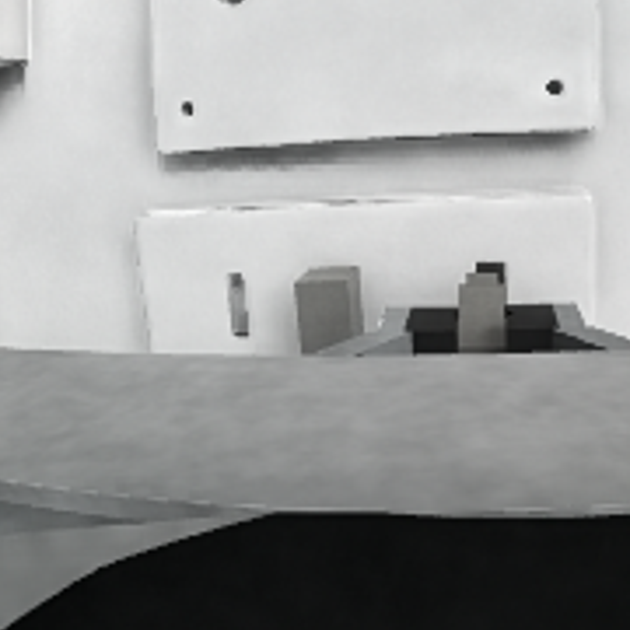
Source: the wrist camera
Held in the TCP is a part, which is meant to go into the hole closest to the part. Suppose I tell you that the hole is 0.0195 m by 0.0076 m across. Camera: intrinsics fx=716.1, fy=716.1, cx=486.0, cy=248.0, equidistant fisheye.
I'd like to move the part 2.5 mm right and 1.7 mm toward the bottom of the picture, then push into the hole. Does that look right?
No. Tilt the part's rear end 10.5° toward the top of the picture, pivoting on its leading end. Roll it 2.5° counterclockwise, as seen from its rear end. Then make that move, and guide it straight in.
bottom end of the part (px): [481, 311]
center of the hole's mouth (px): [491, 301]
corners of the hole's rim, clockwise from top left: [474, 262], [505, 261], [508, 338], [477, 340]
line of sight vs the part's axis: 25.6°

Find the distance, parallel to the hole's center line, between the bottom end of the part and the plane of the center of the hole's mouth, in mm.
Hard to tell when looking along the axis: about 7 to 26 mm. A side view would help.
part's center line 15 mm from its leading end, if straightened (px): [482, 330]
